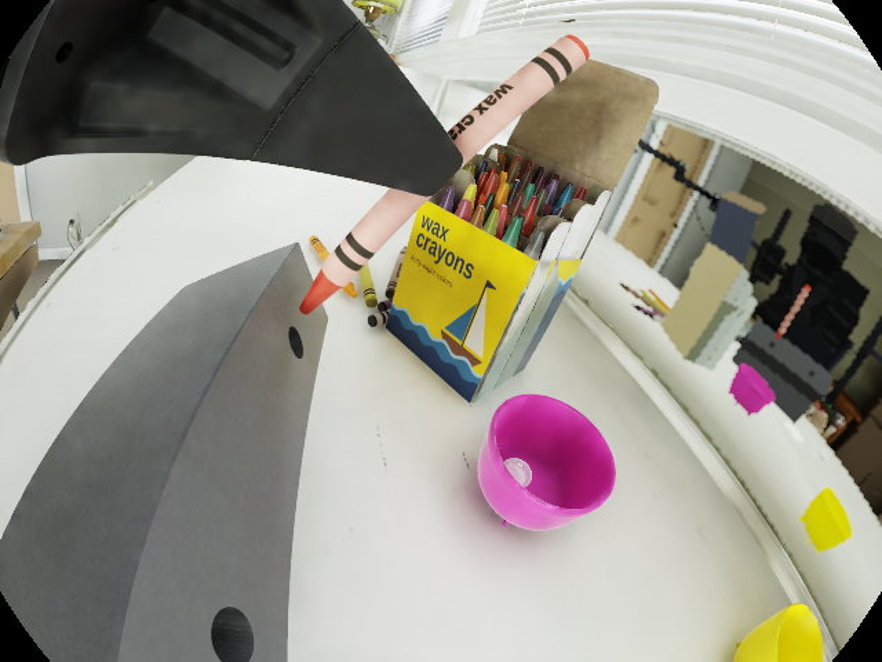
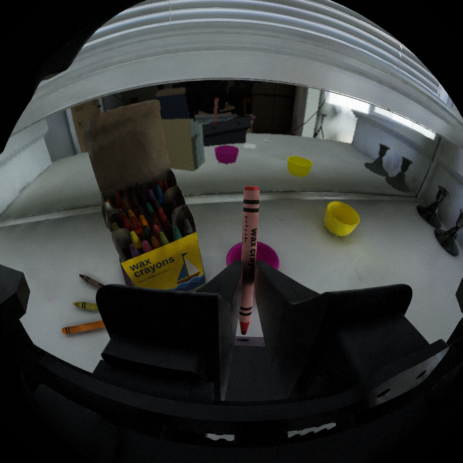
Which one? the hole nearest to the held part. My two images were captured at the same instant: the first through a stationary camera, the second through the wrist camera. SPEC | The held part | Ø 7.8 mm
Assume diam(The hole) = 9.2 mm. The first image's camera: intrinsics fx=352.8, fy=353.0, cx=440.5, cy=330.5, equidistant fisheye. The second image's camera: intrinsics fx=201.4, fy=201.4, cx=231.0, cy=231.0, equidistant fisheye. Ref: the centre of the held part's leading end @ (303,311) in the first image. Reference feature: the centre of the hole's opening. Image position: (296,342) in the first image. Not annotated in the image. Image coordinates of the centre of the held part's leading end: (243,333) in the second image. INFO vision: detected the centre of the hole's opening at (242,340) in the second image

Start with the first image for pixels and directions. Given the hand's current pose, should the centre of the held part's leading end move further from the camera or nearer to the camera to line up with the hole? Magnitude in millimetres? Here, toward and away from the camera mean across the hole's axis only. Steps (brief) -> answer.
The first image: leading end at (303,311), hole at (296,342)
The second image: leading end at (243,333), hole at (242,340)
Let g be the gap along the axis, d the offset away from the first image's camera, and s the offset downward in the first image
s ≈ -7.3 mm
In the first image it looks 4.0 mm out along the axis: 0.93 g + 0.36 d + 0.01 s = 4.0
In the second image it looks 0.3 mm across the axis (right is positive): -0.87 d + 0.49 s = 0.3
Solving: g = 6.1 mm, d = -4.5 mm
=> Further, 4.5 mm
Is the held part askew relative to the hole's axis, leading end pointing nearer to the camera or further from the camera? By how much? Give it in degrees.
Further, 19°
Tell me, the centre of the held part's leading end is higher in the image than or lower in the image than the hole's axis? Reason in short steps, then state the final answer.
Leading end at (303,311), hole at (296,342)
Gap along the axis ≈ 6.2 mm
Pushed straight in, it lands at (282,317)
Its miss has a component of 27.4 px toward the top of the picture
Scale that way ≈ 3.78 px/mm
Offset = 27.4 / 3.78 = 7.2 mm
=> Higher
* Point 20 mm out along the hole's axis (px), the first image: (364,322)
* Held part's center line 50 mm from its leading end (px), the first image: (444,159)
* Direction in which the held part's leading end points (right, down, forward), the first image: [-0.71, 0.63, 0.31]
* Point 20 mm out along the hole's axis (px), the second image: (244,312)
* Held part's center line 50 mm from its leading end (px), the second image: (248,265)
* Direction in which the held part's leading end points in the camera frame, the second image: [-0.02, 0.97, 0.24]
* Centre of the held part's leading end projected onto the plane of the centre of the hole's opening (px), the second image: (243,342)
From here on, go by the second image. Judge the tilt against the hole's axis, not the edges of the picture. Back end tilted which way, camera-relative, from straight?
Toward the camera.
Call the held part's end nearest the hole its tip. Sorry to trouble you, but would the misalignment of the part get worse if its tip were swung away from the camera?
Yes
